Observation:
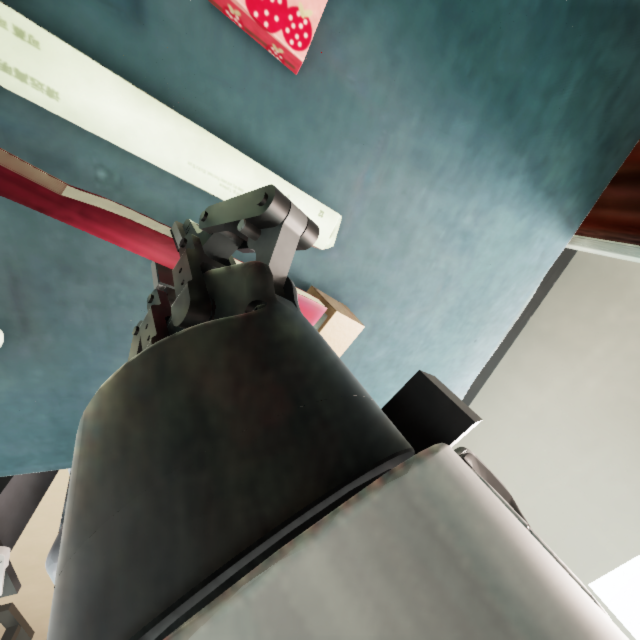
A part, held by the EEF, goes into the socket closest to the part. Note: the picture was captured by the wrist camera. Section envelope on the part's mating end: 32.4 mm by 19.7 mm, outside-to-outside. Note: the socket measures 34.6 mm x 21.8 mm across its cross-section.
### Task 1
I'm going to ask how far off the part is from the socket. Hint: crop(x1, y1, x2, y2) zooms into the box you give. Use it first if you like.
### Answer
crop(270, 270, 370, 370)
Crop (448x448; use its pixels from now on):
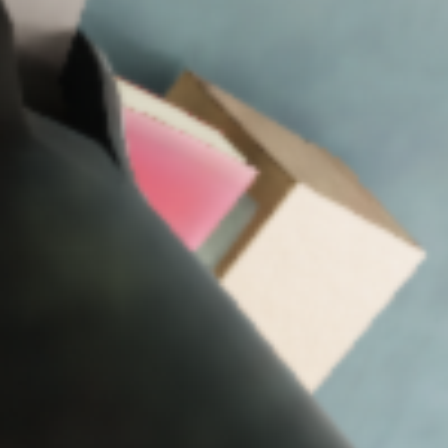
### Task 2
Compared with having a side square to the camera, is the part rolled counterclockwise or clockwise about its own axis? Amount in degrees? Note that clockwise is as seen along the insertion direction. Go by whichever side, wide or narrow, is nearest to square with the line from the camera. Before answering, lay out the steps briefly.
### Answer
Across its leading end, its midline runs from (158, 250) to (239, 151)
Square to the camera, that would run from (170, 261) to (226, 142)
So it's rolled about 19° clockwise
So: clockwise, 19°
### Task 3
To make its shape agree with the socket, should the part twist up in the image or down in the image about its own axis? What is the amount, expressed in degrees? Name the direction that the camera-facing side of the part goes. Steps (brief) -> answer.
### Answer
Across its leading end, its midline runs from (158, 250) to (239, 151)
Matched to the socket, that would run from (159, 251) to (238, 150)
So it's rolled about 1° down in the image
So: up, 1°
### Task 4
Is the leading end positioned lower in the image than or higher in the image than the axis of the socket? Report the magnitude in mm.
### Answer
higher, 10.7 mm
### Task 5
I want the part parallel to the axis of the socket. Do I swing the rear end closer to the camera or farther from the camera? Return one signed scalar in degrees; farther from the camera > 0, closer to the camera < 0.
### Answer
4
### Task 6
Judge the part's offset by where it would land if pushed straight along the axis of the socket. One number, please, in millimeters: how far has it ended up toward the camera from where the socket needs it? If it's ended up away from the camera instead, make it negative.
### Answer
+8.1 mm
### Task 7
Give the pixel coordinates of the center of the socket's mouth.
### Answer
(186, 242)
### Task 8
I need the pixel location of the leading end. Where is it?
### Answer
(198, 201)
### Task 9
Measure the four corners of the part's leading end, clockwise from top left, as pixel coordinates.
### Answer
(219, 129), (259, 173), (176, 274), (141, 228)
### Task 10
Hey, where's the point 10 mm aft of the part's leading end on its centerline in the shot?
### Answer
(172, 189)
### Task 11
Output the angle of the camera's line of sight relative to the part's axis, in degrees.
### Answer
43°
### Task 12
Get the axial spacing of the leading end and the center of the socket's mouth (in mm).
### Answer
9.8 mm
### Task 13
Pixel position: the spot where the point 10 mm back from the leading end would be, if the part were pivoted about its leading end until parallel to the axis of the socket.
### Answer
(170, 188)
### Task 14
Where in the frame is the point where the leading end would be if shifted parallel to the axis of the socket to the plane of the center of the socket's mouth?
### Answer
(224, 213)
